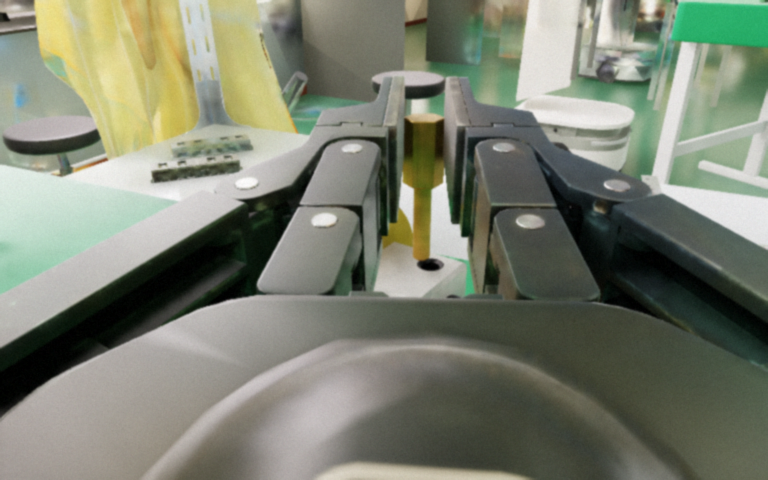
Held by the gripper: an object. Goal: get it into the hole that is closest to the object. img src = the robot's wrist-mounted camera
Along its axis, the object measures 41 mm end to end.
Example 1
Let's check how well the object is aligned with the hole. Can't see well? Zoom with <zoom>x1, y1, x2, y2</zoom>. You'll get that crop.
<zoom>340, 160, 510, 330</zoom>
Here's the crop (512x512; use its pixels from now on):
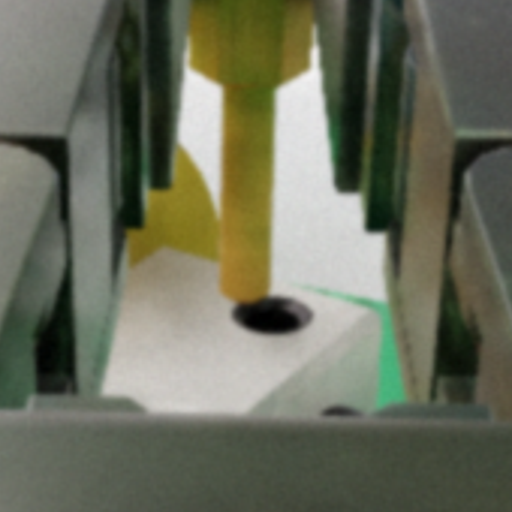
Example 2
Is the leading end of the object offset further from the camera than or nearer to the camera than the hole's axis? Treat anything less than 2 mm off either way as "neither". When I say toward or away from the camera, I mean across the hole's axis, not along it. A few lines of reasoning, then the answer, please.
Leading end at [244, 296], hole at [272, 314]
Gap along the axis ≈ 3.4 mm
Pushed straight in, it lands at [243, 327]
Its miss has a component of 13.3 px nearer to the camera
Scale that way ≈ 4.92 px/mm
Offset = 13.3 / 4.92 = 2.7 mm
So: Nearer
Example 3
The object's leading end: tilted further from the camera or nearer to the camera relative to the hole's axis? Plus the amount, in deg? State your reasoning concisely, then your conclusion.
If it were straight, the object would be seen about 62° from end-on
It's seen about 64° from end-on
Its rear end leans 64 - 62 = 2° further from the camera, so its leading end points nearer to the camera
So: Nearer, 2 degrees
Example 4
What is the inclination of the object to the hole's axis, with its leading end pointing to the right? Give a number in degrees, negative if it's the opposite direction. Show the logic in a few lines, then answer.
Leading end at [244, 296]
20 mm back along its center line: [249, 100]
If it were straight, that would be at [247, 102]
The difference has a component of 1.1 px to the right
At about 10.96 px/mm, that's 1.1 / 10.96 = 0.1 mm
Its rear end leans asin(0.1 / 20) = 0° that way
So: 0
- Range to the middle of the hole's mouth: 17.4 cm
